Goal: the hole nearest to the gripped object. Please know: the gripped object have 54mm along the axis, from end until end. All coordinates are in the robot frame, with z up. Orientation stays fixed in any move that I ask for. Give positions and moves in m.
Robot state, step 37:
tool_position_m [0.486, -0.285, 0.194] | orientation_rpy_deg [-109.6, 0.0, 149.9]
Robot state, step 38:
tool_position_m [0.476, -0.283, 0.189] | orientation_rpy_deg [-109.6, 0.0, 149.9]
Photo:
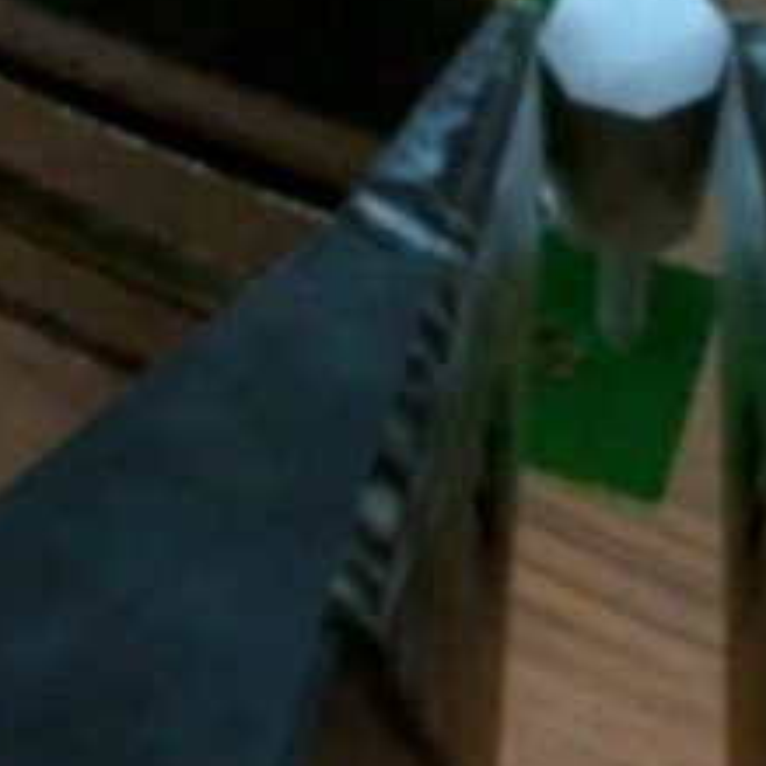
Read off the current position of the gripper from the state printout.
[0.476, -0.283, 0.189]

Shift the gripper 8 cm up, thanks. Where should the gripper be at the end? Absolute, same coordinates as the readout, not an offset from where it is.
[0.476, -0.283, 0.269]
